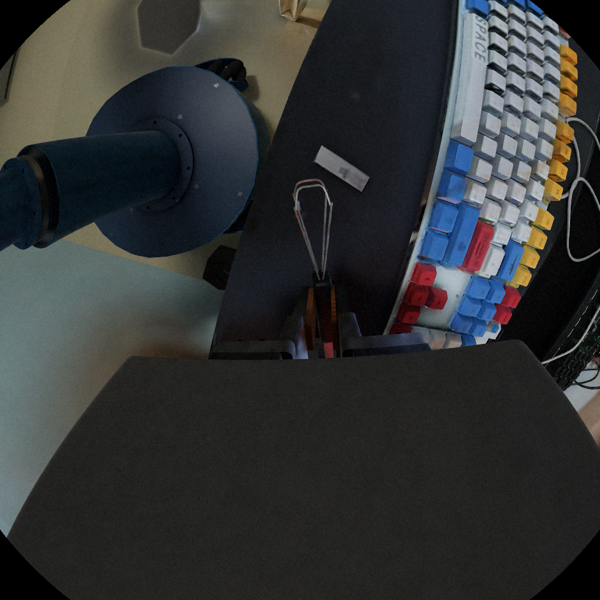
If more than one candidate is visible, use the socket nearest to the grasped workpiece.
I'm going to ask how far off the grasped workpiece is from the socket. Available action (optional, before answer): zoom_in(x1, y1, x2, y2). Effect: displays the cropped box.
zoom_in(290, 300, 390, 400)
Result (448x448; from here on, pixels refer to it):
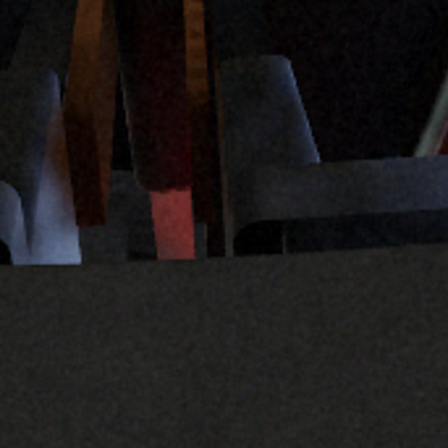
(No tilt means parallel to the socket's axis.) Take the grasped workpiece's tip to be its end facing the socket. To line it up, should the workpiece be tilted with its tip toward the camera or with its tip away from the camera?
Tilt it 4° with its tip toward the camera.
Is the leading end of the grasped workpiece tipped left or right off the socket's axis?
Right
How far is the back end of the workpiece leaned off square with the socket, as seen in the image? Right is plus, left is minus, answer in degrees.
-12°
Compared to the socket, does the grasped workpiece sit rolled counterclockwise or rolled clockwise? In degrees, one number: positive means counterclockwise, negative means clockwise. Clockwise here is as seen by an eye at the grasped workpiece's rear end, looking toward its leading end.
5
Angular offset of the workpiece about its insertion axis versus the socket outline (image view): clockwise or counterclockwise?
counterclockwise
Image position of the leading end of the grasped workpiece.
(174, 252)
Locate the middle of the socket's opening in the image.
(152, 251)
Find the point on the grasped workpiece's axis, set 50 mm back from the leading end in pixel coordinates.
(155, 64)
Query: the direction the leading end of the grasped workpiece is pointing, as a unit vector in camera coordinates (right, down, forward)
[0.14, 0.68, 0.72]
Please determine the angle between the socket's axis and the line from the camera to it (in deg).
33°
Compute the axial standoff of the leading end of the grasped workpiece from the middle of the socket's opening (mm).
2.4 mm
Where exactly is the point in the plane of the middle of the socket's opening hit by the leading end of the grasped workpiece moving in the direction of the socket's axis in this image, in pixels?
(172, 260)
